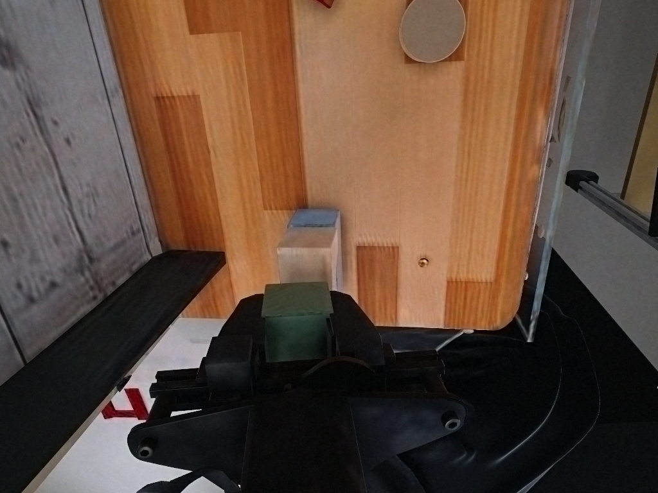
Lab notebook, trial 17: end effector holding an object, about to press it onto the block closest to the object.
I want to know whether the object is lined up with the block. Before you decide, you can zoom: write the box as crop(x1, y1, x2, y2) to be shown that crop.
crop(220, 180, 400, 360)
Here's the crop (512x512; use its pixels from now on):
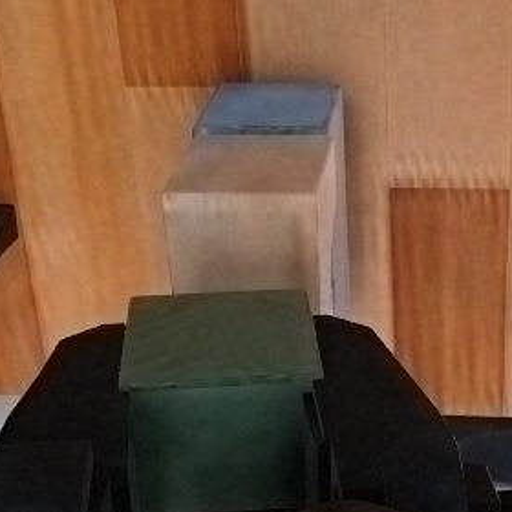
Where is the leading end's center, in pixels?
(222, 372)
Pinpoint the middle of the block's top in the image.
(242, 269)
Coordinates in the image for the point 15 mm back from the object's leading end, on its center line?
(223, 421)
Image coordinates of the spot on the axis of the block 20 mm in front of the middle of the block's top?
(220, 324)
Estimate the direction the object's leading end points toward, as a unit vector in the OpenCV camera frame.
[-0.09, -0.35, 0.93]
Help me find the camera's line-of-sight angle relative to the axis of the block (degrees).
31
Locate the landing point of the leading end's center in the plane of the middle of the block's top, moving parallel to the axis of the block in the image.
(256, 279)
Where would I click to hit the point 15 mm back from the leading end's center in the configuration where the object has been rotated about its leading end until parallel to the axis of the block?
(202, 427)
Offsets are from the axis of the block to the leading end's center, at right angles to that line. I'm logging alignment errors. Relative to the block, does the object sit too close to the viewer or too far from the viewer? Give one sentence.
It sits too far from the viewer.
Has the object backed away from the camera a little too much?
Yes
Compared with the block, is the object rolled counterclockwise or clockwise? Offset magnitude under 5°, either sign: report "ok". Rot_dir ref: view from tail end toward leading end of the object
ok
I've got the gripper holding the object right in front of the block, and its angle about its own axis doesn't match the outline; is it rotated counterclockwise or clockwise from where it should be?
It's rotated 2° clockwise from where it should be.
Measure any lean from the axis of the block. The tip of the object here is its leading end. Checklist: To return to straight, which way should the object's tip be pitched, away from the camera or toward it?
The tip should be pitched 9° toward the camera.
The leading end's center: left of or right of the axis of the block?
Right
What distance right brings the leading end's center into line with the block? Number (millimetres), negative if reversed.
-3.1
